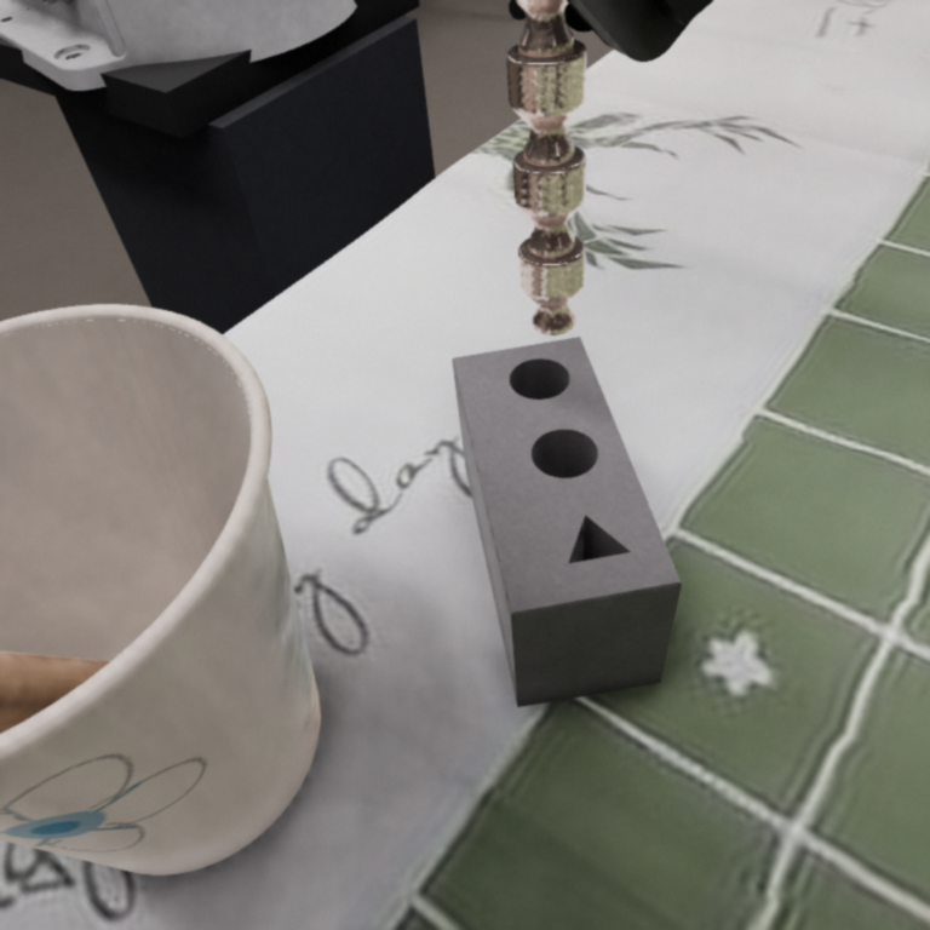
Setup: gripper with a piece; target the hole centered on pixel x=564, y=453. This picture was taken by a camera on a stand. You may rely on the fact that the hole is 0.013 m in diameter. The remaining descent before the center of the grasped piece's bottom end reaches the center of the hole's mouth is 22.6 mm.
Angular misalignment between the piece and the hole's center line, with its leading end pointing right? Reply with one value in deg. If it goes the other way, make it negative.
+1.4

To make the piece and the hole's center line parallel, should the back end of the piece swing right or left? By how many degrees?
Right, 1.4 deg

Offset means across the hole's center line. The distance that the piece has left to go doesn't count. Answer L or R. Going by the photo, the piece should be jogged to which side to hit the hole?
R

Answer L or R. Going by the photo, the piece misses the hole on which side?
L

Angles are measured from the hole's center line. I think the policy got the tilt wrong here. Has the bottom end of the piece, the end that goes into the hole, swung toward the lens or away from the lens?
toward

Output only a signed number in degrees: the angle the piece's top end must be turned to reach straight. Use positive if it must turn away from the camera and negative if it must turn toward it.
-4.0

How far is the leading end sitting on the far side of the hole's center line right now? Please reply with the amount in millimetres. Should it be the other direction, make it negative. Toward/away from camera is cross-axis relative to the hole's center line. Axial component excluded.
+12

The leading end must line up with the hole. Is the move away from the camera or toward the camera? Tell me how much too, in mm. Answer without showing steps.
Toward, 12 mm

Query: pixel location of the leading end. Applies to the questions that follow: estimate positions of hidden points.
(553, 324)

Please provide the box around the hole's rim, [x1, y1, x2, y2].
[531, 429, 597, 478]

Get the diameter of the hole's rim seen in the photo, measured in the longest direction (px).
67 px

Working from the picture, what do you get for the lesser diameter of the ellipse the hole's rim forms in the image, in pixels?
48 px

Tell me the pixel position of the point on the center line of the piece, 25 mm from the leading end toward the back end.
(550, 196)

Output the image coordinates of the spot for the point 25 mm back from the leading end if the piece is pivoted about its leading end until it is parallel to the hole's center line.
(553, 201)

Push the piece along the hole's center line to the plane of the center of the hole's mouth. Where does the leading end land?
(553, 411)

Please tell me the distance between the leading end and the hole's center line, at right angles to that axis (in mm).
12 mm
